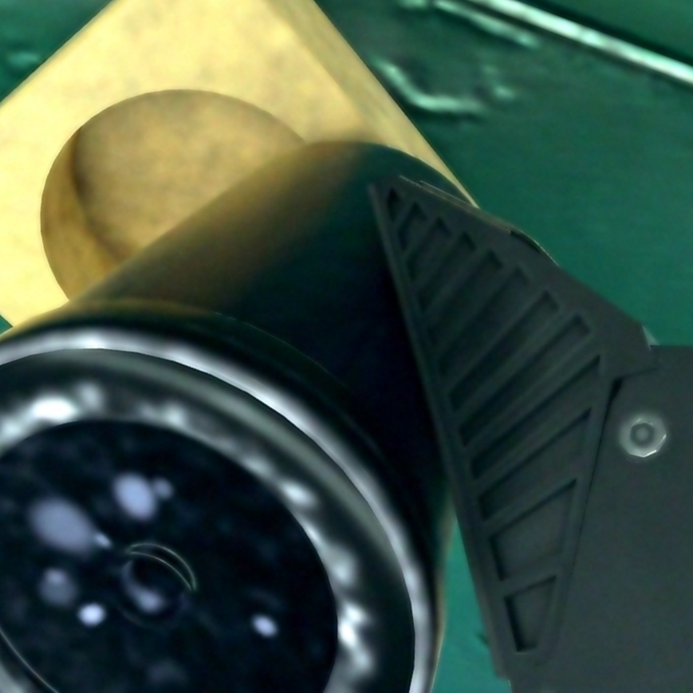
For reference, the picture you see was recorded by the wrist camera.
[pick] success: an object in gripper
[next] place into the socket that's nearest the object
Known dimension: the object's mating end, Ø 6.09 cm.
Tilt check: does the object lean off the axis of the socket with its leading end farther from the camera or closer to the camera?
farther

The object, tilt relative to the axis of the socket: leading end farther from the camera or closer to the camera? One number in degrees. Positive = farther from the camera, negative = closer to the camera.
6

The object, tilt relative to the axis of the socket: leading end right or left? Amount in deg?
right, 15 deg

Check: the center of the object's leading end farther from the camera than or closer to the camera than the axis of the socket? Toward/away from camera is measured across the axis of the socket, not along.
farther

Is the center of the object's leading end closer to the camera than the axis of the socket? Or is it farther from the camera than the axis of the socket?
farther

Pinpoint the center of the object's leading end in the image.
x=350, y=289

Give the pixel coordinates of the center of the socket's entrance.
x=193, y=237

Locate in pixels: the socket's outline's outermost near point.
x=205, y=90

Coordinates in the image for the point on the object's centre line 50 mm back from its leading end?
x=276, y=400

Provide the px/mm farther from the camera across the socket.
4.3

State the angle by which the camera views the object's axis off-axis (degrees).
24 deg

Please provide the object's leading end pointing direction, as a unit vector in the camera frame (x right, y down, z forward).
[0.25, -0.34, 0.91]

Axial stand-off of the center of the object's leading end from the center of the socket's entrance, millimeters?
11 mm

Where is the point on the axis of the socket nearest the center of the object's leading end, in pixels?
x=186, y=261

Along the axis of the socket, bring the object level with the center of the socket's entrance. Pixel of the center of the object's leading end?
x=349, y=265

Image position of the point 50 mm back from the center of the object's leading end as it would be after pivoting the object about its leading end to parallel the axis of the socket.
x=355, y=445
